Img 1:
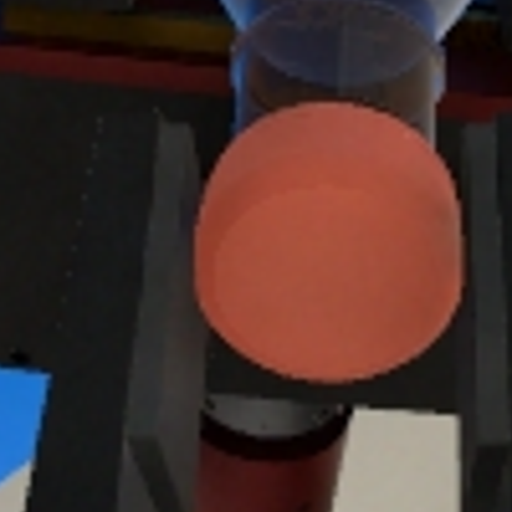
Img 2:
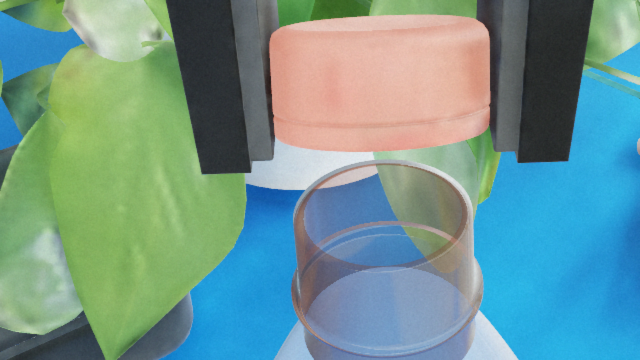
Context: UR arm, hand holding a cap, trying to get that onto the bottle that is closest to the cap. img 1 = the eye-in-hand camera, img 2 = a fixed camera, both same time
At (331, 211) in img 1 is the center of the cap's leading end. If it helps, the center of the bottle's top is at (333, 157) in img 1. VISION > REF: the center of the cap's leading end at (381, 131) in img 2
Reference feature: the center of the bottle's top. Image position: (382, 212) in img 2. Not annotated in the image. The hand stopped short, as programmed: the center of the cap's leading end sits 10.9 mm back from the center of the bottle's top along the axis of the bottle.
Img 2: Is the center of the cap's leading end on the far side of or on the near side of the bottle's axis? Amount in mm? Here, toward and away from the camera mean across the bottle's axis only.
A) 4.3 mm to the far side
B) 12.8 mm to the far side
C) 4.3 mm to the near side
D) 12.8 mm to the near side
A
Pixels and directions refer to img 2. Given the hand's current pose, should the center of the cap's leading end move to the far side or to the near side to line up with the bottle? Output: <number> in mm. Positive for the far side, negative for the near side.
-4.3
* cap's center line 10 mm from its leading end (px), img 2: (378, 59)
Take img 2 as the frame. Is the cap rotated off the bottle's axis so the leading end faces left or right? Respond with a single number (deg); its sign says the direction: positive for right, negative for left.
-1
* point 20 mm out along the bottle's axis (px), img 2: (376, 93)
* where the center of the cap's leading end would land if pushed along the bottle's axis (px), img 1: (335, 137)
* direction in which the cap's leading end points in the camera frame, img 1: [0.10, -0.42, 0.90]
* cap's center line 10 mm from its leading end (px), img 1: (328, 258)
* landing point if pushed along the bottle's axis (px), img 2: (384, 193)
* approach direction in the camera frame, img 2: [0.08, 0.79, 0.61]
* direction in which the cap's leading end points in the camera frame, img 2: [0.05, 0.97, 0.22]
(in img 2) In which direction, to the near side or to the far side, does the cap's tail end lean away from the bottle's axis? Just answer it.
far side
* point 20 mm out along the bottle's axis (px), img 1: (325, 297)
